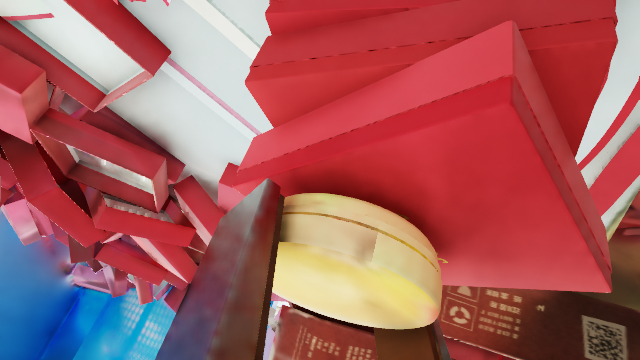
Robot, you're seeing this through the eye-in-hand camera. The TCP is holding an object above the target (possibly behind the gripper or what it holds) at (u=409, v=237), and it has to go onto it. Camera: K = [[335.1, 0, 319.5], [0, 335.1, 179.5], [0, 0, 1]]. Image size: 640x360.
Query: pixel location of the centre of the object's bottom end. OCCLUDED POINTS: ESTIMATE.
(346, 242)
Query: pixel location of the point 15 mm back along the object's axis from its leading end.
(334, 286)
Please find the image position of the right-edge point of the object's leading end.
(435, 264)
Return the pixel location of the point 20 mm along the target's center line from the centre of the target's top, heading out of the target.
(399, 298)
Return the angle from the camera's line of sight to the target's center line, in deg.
67°
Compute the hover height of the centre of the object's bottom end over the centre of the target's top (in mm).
7.3 mm
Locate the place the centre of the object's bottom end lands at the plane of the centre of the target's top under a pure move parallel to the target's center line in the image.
(351, 222)
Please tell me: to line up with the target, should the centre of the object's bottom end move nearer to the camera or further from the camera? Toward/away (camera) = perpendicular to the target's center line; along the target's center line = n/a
further
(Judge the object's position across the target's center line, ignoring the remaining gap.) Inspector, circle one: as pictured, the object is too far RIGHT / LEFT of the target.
Left
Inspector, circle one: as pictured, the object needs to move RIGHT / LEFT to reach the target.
Right
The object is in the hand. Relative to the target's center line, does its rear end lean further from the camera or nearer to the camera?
nearer
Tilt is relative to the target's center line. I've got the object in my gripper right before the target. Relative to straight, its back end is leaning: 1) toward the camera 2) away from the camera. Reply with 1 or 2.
1
